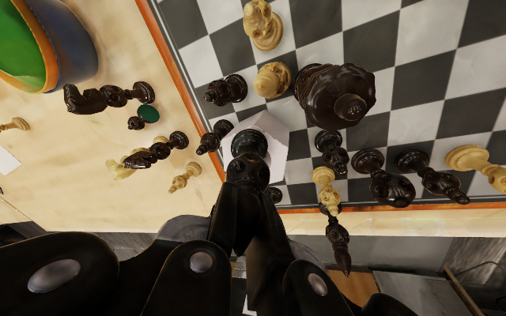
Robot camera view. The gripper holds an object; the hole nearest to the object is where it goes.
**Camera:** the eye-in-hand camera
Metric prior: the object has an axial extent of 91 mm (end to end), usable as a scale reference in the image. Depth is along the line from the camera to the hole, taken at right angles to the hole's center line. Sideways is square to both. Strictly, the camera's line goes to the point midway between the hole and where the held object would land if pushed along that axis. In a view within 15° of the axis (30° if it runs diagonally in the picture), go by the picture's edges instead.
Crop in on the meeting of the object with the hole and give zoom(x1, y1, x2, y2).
zoom(130, 46, 400, 316)
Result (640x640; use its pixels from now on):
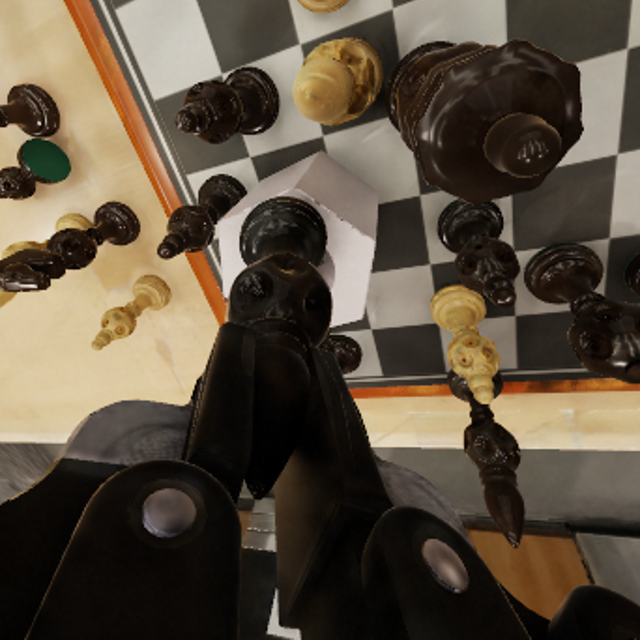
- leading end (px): (284, 237)
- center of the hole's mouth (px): (291, 272)
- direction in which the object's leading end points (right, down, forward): [0.01, -0.47, 0.89]
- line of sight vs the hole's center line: 33 deg
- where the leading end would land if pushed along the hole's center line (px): (287, 231)
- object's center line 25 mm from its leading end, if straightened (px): (264, 271)
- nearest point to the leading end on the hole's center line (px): (289, 278)

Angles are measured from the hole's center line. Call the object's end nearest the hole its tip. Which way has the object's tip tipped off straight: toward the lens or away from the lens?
Away from the lens, by 7°.

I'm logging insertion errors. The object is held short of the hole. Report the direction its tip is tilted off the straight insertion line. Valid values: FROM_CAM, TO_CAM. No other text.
FROM_CAM

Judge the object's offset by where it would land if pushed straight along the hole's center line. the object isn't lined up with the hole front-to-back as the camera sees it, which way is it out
forward, toward the camera

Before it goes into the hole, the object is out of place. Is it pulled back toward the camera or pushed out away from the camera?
Pulled back

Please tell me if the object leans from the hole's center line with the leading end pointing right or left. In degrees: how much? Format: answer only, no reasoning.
10 deg left

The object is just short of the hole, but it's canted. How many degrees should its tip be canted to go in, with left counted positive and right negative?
-10°

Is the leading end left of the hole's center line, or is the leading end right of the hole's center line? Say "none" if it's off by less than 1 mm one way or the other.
left
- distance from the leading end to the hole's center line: 17.7 mm
